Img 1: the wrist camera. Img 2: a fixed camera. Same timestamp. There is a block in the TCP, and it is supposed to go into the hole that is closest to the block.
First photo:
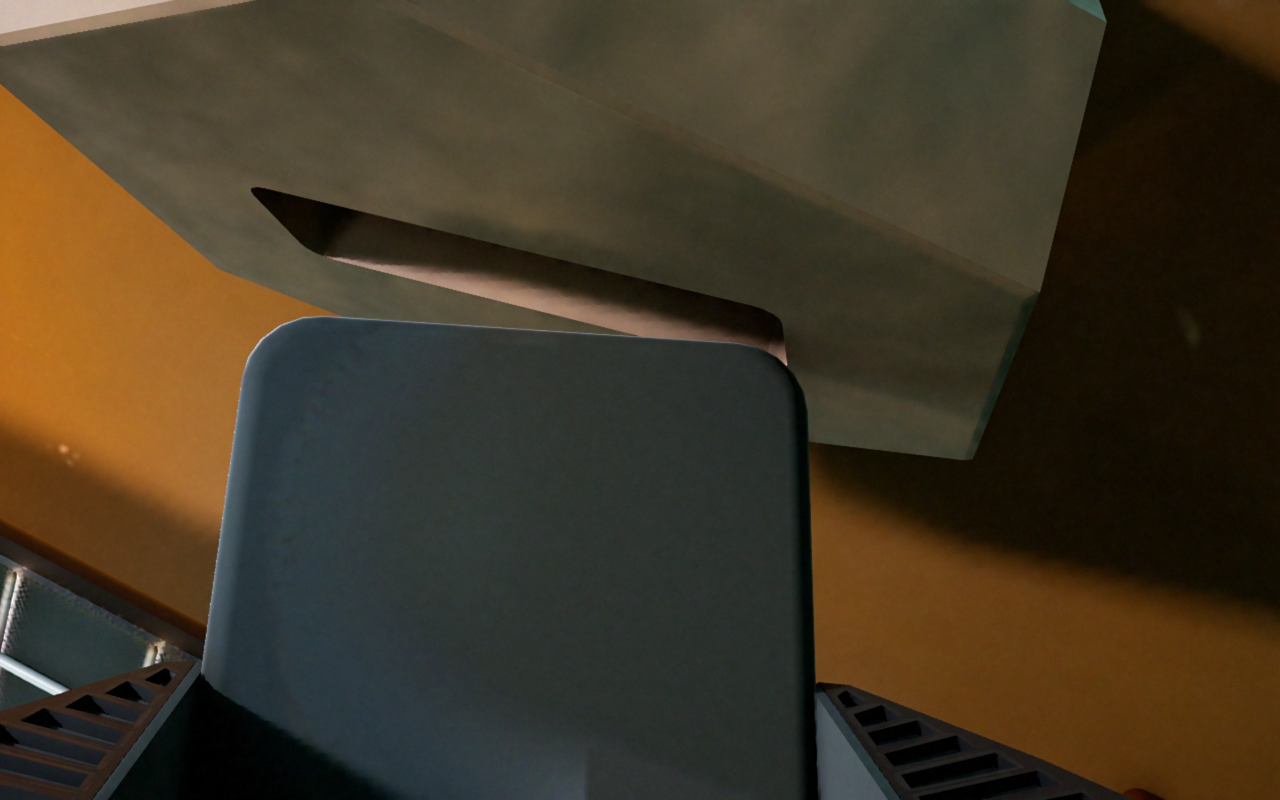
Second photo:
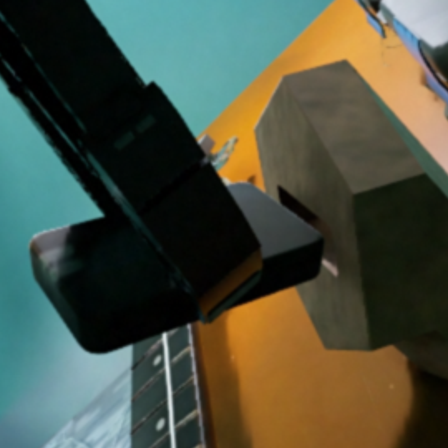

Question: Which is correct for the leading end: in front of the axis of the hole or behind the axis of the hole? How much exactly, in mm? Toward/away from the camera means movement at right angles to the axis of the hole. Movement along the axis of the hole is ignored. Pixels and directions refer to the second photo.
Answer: in front, 8.4 mm
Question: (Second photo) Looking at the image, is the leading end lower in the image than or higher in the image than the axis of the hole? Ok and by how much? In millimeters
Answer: higher, 3.6 mm
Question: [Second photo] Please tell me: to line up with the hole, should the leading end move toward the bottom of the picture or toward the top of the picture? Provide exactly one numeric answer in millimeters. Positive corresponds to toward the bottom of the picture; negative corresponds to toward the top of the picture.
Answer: 3.6
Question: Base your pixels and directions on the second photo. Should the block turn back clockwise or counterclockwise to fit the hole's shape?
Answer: counterclockwise
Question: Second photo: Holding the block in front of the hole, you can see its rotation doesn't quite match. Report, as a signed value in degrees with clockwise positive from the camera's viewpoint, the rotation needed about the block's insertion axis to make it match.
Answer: -13 degrees
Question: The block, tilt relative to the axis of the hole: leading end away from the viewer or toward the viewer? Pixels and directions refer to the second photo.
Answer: away
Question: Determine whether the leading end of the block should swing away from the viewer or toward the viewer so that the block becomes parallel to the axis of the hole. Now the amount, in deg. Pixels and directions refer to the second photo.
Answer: toward, 18°
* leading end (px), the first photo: [531, 355]
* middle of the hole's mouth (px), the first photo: [521, 280]
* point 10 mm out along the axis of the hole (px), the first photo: [496, 355]
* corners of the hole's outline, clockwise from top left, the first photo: [240, 182], [780, 312], [788, 373], [310, 253]
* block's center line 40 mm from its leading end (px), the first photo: [512, 704]
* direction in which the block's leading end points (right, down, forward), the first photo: [0.02, -0.92, 0.39]
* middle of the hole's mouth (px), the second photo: [305, 227]
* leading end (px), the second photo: [285, 224]
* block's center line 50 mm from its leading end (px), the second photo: [185, 254]
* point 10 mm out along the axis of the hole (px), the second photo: [284, 233]
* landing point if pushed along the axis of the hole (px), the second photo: [308, 217]
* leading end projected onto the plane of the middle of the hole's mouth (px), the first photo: [558, 272]
